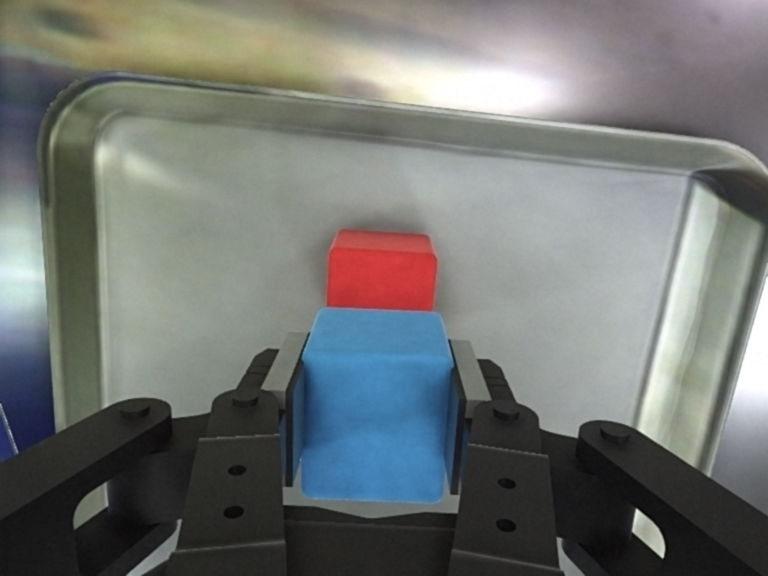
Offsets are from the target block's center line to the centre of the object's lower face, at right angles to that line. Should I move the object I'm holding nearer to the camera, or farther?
I should move it nearer.
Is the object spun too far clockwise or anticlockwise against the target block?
anticlockwise
